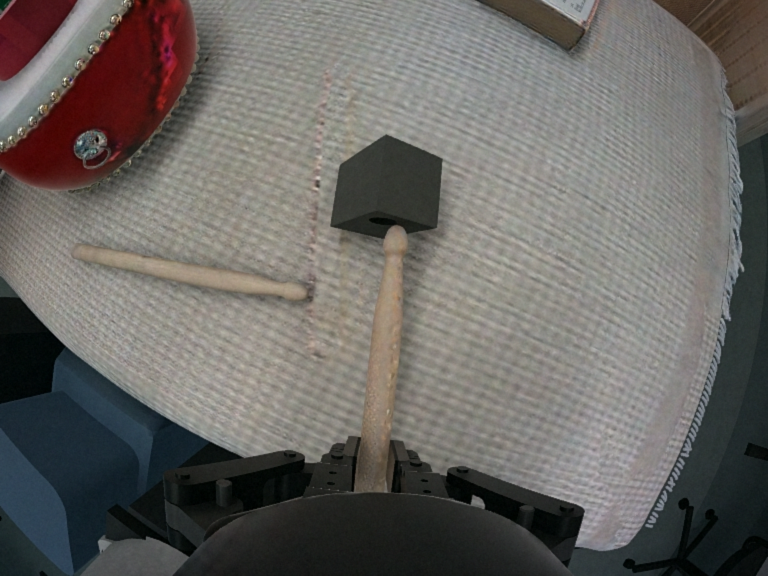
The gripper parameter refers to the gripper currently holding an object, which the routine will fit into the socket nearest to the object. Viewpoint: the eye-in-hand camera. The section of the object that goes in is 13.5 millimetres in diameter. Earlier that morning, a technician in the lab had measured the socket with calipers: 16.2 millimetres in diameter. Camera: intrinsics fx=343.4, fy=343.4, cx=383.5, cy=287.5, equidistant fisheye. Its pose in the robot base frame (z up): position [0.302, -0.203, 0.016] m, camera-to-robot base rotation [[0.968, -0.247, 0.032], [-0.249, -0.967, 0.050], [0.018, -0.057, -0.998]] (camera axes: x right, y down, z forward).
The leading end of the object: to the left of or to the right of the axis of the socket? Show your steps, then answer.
Leading end at [397, 226], socket at [383, 221]
Gap along the axis ≈ 2.4 mm
Pushed straight in, it lands at [398, 222]
Its miss has a component of 14.9 px to the right
Scale that way ≈ 1.78 px/mm
Offset = 14.9 / 1.78 = 8.4 mm
Final answer: Right

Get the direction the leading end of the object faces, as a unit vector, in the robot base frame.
[0.35, 0.93, -0.12]

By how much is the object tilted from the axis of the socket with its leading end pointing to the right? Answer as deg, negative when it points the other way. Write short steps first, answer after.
Leading end at [397, 226]
50 mm back along its center line: [388, 315]
If it were straight, that would be at [387, 316]
The difference has a component of 1.0 px to the right
At about 1.87 px/mm, that's 1.0 / 1.87 = 0.5 mm
Its tail end leans asin(0.5 / 50) = 1° that way, so its leading end points to the left
Final answer: -1

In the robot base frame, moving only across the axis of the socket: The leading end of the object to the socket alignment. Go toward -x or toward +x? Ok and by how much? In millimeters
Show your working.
Move to the right ≈ -8.3 mm, along [0.93, -0.36, 0.01]
Move further from the camera ≈ 2.5 mm, along [0.01, 0.00, -1.00]
x: -8.3 × 0.93 + 2.5 × 0.01 = -7.7 mm
Final answer: 7.7 mm -x

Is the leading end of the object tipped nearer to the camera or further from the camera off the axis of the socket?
Further

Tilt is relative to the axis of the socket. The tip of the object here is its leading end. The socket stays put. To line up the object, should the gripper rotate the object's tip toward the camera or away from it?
Rotate the tip 7° toward the camera.

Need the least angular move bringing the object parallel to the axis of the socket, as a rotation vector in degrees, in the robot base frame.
[6, -2, -1]

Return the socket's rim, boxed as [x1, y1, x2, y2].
[369, 217, 397, 225]

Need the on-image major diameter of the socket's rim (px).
29

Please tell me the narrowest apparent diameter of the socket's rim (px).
7

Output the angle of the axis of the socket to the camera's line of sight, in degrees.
76

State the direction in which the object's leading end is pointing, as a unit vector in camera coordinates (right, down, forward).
[0.10, -0.98, 0.18]

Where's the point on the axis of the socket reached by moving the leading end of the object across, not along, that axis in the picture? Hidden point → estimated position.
[382, 225]

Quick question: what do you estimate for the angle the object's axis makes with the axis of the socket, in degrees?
7
